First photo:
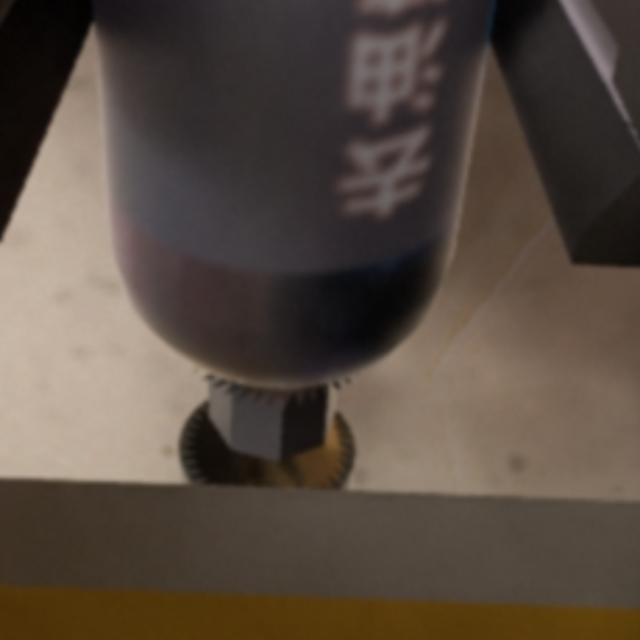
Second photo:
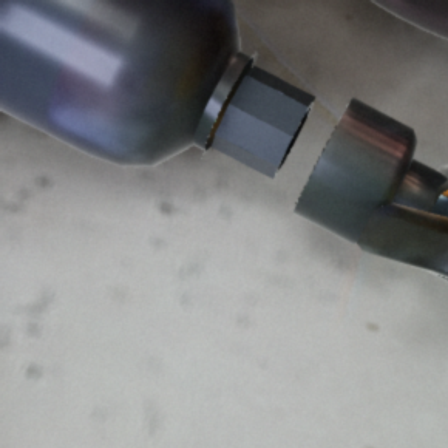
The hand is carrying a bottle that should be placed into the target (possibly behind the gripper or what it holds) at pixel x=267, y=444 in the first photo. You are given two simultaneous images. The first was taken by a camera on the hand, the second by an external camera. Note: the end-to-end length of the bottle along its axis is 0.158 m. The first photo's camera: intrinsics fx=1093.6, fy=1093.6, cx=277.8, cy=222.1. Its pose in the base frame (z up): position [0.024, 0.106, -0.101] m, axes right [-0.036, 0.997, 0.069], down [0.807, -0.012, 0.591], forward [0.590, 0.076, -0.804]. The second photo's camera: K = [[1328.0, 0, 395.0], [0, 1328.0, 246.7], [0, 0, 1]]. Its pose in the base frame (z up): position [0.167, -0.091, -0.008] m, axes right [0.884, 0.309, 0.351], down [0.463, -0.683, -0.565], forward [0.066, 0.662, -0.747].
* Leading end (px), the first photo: [272, 413]
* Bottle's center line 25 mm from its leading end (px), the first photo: [278, 295]
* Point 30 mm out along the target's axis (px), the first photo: [273, 308]
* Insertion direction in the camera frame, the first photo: [-0.04, 0.81, 0.59]
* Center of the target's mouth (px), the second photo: [322, 154]
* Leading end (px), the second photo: [294, 138]
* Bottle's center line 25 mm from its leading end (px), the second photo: [195, 87]
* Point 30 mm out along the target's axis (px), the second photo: [204, 92]
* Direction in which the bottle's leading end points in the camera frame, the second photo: [0.89, 0.46, 0.05]
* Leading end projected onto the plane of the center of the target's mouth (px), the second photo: [323, 153]
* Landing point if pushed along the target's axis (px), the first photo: [271, 444]
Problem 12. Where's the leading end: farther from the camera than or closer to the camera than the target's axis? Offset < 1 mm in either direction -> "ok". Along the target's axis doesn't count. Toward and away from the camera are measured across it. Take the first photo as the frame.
ok
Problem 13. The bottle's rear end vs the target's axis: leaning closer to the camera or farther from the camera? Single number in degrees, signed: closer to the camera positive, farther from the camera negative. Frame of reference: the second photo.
-1
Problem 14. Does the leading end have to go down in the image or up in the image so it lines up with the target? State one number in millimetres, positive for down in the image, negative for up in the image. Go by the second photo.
0
